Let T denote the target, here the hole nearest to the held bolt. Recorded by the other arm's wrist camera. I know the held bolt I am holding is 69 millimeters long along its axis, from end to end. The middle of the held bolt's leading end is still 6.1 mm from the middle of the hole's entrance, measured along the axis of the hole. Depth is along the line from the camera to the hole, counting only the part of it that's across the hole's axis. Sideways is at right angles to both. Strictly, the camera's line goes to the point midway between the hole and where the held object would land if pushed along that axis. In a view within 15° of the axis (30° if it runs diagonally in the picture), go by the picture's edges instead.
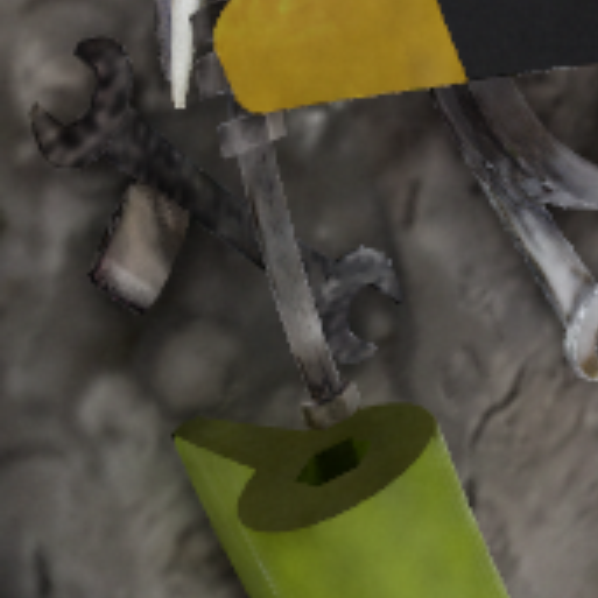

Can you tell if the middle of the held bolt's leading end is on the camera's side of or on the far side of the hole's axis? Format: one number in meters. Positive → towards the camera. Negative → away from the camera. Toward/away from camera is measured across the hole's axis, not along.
-0.0030
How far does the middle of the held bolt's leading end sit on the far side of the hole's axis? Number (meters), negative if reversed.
0.0030
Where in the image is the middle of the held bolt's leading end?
(334, 414)
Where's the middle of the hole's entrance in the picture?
(333, 461)
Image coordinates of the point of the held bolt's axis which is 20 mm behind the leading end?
(293, 299)
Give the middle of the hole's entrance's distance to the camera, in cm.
15.6 cm
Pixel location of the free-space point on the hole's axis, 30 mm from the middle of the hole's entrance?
(272, 286)
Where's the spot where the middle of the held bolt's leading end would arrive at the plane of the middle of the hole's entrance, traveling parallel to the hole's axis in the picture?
(347, 447)
